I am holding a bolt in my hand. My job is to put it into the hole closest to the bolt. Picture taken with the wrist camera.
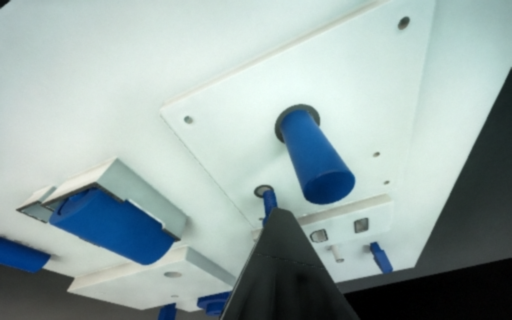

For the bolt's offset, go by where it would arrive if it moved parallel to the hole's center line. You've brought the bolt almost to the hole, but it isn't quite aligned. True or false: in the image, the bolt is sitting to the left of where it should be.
False

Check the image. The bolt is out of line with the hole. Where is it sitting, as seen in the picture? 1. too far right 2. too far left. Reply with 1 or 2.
1

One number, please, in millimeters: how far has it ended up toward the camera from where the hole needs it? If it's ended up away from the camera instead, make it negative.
-2 mm
